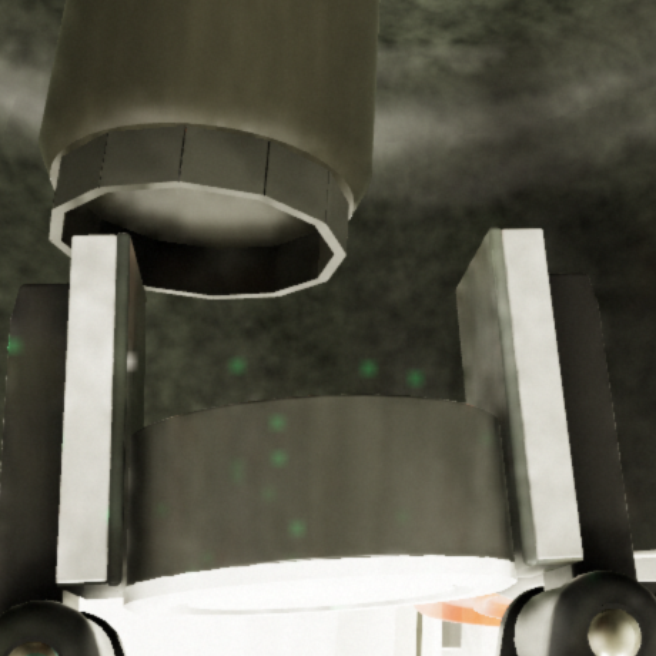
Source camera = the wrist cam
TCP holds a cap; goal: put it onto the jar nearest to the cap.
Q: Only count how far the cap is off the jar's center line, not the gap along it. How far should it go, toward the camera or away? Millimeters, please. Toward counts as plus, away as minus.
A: -2.4 mm
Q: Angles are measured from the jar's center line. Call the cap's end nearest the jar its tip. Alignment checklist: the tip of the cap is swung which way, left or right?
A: left
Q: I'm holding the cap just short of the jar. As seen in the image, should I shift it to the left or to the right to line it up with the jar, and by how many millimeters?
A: To the left, 15.4 mm
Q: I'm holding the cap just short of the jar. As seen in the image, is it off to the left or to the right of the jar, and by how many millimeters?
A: To the right, 15.4 mm
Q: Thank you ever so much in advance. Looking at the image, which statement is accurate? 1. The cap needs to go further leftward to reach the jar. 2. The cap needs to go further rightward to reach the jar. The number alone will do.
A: 1
